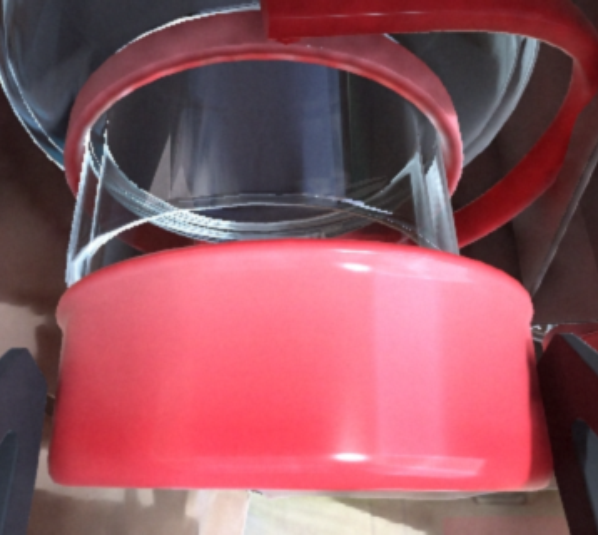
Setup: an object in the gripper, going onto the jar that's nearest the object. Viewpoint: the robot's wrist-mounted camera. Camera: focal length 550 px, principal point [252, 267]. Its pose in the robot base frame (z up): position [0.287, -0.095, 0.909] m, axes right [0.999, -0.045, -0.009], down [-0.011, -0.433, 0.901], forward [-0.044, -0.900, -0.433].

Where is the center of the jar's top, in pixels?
[261, 302]

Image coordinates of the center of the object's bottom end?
[288, 327]

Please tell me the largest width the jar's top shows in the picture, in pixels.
394 px

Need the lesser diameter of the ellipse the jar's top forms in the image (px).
155 px

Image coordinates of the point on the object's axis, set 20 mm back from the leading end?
[289, 409]

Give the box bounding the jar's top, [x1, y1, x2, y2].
[67, 200, 460, 356]

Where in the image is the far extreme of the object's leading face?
[285, 369]

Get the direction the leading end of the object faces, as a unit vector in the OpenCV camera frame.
[0.01, -0.93, 0.36]

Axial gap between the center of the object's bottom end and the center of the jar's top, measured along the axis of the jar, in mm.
7.8 mm

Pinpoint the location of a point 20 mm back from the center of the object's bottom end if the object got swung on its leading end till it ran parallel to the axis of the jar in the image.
[289, 408]

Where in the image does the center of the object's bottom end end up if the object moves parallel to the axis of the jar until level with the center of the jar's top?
[287, 298]

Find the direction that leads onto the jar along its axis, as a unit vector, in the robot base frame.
[0.00, 0.00, -1.00]

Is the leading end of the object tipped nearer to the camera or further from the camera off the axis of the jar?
nearer

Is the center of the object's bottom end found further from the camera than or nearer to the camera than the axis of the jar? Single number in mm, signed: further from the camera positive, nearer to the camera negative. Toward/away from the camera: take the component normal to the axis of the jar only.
-2.2

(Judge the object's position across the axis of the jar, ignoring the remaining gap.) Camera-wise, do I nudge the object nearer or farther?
farther

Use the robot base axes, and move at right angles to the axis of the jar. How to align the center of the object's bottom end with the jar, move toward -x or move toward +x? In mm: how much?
-x, 6.7 mm

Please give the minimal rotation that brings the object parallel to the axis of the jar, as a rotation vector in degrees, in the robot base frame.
[-4, 0, 0]
